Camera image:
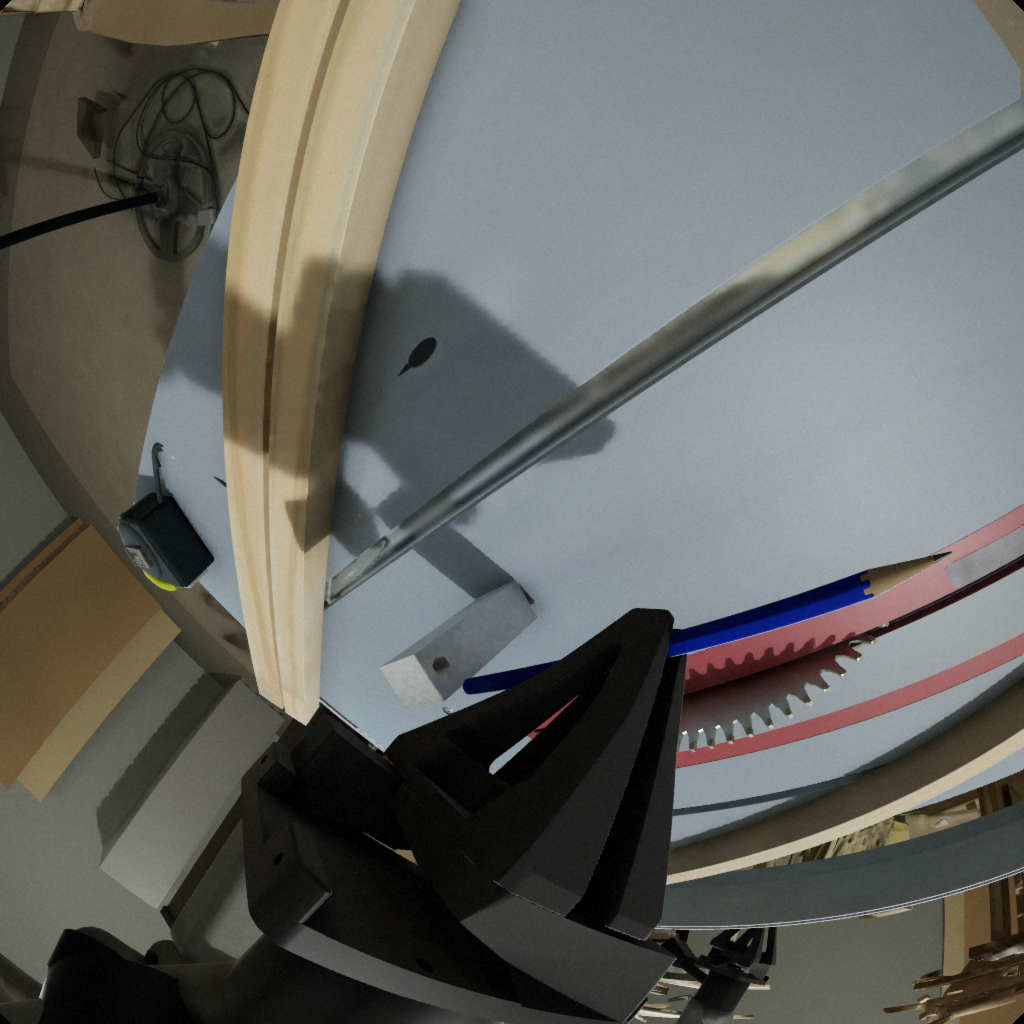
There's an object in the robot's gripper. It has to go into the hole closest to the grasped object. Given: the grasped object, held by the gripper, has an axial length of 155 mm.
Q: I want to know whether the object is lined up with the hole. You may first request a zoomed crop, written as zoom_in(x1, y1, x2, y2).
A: zoom_in(410, 620, 540, 750)
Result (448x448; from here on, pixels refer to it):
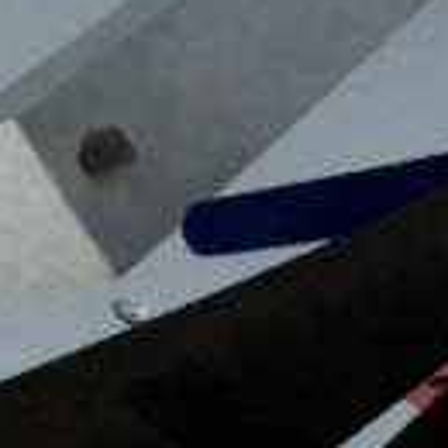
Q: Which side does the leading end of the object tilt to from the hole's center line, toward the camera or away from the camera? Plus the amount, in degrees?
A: Away, 1°
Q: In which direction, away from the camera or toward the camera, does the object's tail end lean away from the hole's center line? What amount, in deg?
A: Toward, 1°
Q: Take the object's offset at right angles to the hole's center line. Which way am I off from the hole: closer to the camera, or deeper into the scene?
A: Deeper into the scene.
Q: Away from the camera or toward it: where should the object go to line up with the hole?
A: Toward it
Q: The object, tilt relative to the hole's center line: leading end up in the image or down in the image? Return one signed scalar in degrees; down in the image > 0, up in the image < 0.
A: -4
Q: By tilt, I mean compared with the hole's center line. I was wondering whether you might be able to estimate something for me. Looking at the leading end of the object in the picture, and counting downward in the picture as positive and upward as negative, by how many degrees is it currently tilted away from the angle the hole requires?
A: -4°
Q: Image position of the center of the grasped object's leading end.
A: (197, 230)
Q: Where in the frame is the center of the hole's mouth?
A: (108, 159)
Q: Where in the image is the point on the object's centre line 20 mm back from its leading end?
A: (324, 209)
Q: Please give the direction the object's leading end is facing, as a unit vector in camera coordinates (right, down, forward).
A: [-0.68, 0.36, 0.64]
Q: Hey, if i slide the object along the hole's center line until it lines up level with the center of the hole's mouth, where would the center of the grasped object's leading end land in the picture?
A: (154, 242)
